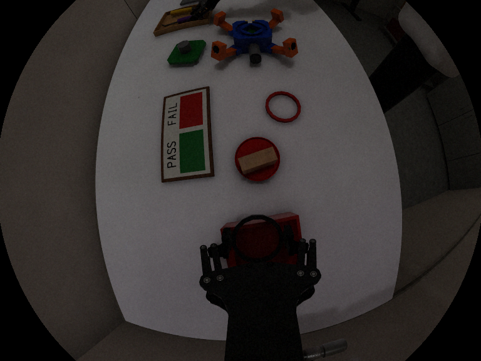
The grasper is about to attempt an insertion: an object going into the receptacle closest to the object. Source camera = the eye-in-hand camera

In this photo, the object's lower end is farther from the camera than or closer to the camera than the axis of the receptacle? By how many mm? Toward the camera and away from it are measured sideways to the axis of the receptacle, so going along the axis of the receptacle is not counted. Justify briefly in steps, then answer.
Leading end at (257, 238), receptacle at (265, 259)
Gap along the axis ≈ 5.7 mm
Pushed straight in, it lands at (257, 237)
Its miss has a component of 23.4 px closer to the camera
Scale that way ≈ 0.81 px/mm
Offset = 23.4 / 0.81 = 28.9 mm
So: 28.9 mm closer

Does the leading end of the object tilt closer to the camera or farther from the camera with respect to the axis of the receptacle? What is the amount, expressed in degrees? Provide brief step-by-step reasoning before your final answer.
Leading end at (257, 238)
10 mm back along its center line: (257, 241)
If it were straight, that would be at (257, 241)
The difference has a component of 0.7 px farther from the camera
At about 0.9 px/mm, that's 0.7 / 0.9 = 0.8 mm
Its tail end leans asin(0.8 / 10) = 5° that way, so its leading end points closer to the camera
So: 5° closer
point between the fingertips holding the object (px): (257, 232)
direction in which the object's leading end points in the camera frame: [0.07, 0.02, 1.00]
